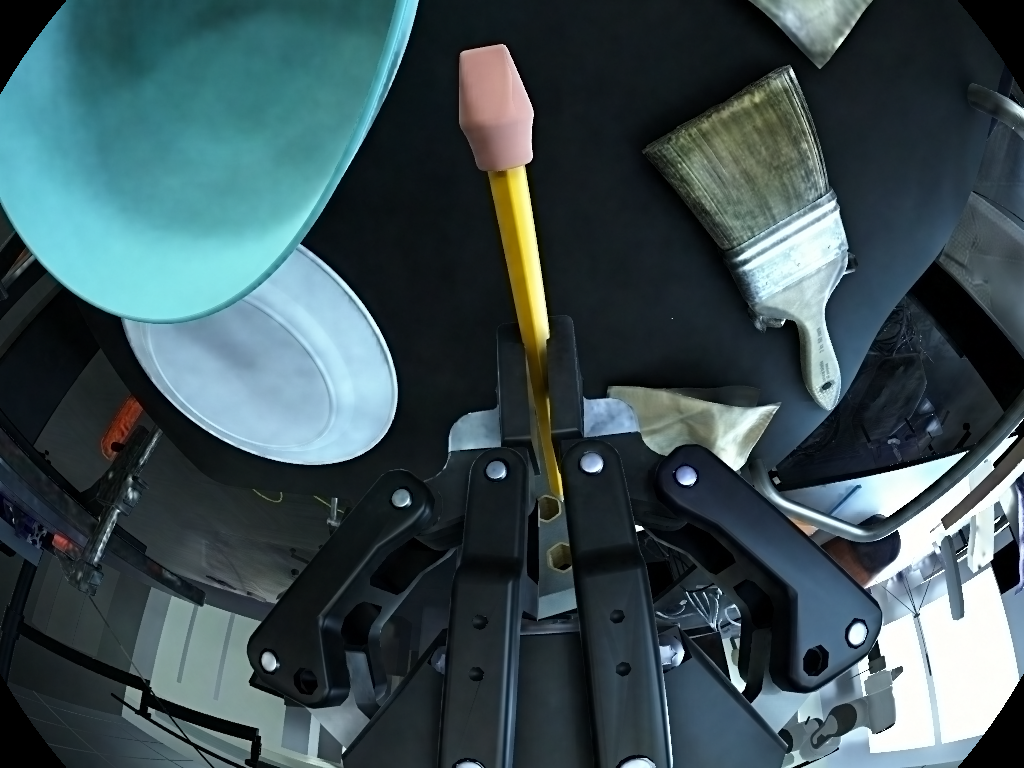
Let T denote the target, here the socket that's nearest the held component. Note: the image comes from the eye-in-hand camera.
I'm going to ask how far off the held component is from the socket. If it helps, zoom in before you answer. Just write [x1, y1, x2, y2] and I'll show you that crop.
[500, 450, 610, 560]
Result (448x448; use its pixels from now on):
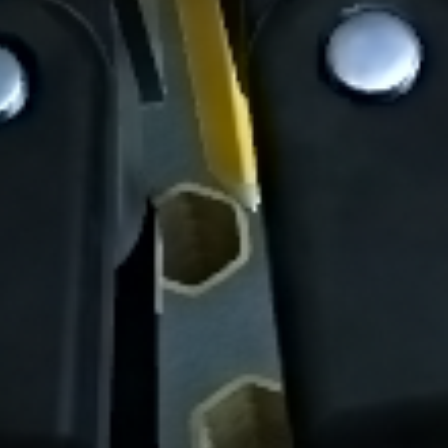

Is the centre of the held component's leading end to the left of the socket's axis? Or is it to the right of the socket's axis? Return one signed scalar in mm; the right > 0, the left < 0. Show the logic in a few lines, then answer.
Leading end at (249,210), socket at (189,237)
Gap along the axis ≈ 8.9 mm
Pushed straight in, it lands at (256,245)
Its miss has a component of 63.6 px to the right
Scale that way ≈ 8.77 px/mm
Offset = 63.6 / 8.77 = 7.3 mm
Final answer: 7.3

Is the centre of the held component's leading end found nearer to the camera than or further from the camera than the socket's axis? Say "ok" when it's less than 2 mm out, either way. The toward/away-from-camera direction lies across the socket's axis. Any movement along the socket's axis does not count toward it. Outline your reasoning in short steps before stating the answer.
Leading end at (249,210), socket at (189,237)
Gap along the axis ≈ 8.9 mm
Pushed straight in, it lands at (256,245)
Its miss has a component of 22.0 px nearer to the camera
Scale that way ≈ 7.69 px/mm
Offset = 22.0 / 7.69 = 2.9 mm
Final answer: Nearer

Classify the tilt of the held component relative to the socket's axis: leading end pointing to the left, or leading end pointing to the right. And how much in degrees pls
1° left

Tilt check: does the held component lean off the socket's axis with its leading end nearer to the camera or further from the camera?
Further

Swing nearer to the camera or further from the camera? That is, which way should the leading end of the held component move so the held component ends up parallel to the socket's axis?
Nearer

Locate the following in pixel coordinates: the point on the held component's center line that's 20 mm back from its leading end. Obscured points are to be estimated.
(237,125)

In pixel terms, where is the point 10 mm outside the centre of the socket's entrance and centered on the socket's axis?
(178,197)

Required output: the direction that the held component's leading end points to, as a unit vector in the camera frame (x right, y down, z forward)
[0.16, 0.66, 0.73]

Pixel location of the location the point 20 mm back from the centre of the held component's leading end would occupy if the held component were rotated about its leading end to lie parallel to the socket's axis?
(232,118)

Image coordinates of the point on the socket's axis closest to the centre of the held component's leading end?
(179,202)
